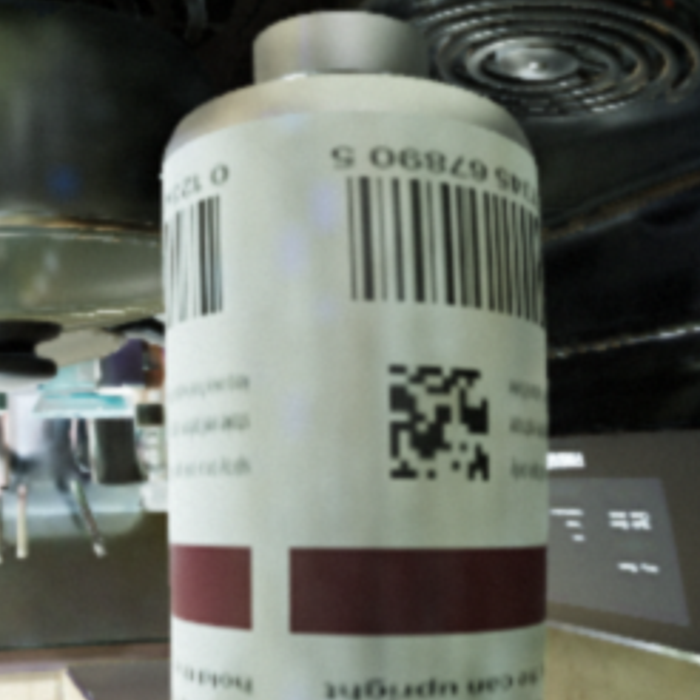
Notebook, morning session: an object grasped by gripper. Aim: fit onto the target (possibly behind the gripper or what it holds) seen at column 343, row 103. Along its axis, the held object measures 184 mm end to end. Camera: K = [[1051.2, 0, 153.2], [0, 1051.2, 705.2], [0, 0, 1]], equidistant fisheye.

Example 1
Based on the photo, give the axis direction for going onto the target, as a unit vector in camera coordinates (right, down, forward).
[-0.02, -0.98, -0.20]
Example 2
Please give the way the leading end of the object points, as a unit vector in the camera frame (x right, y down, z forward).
[-0.02, -0.98, -0.19]
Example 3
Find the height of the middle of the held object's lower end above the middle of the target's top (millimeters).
7.0
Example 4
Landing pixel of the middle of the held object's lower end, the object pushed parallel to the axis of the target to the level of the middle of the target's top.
(344, 92)
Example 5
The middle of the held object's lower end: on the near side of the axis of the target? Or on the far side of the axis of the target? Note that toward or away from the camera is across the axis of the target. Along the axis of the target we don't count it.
Near side
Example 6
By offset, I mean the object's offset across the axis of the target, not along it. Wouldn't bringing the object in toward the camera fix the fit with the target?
No
